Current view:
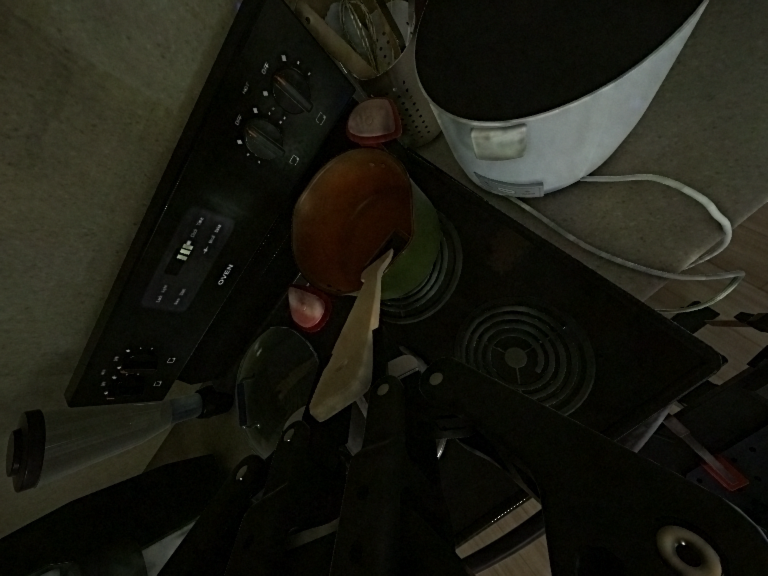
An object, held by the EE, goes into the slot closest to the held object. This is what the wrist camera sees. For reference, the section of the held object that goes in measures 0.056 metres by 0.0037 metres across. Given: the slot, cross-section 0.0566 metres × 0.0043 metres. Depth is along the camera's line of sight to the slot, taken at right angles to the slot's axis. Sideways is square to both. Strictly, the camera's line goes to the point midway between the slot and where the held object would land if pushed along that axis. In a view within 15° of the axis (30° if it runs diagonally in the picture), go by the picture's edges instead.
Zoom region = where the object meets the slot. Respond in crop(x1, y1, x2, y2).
crop(320, 200, 460, 340)
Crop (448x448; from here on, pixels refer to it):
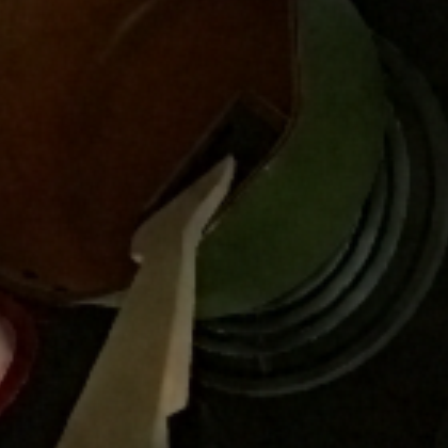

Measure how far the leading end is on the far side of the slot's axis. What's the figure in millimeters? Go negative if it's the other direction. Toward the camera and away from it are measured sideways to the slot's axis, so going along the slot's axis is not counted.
5

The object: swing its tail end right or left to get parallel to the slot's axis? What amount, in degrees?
Left, 1°

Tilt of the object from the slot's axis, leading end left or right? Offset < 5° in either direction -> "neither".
neither

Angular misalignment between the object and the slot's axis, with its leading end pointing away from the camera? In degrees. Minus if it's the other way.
10

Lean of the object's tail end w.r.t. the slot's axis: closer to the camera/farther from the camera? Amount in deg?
Closer, 10°

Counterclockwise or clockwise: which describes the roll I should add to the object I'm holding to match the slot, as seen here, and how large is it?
Counterclockwise, 13°.

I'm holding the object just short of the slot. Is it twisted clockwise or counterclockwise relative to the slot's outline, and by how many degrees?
Clockwise, 13 degrees.

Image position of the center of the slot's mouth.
(196, 169)

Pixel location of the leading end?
(186, 191)

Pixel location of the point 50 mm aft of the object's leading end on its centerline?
(180, 211)

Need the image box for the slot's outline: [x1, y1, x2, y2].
[159, 123, 235, 213]

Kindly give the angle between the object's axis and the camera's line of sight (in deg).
10°

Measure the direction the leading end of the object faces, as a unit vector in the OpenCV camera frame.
[0.03, -0.28, 0.96]

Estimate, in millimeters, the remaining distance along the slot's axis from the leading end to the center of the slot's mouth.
Unclear at this size: about 0 to 41 mm. A closer look would help.

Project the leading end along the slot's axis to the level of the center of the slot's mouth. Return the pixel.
(192, 177)
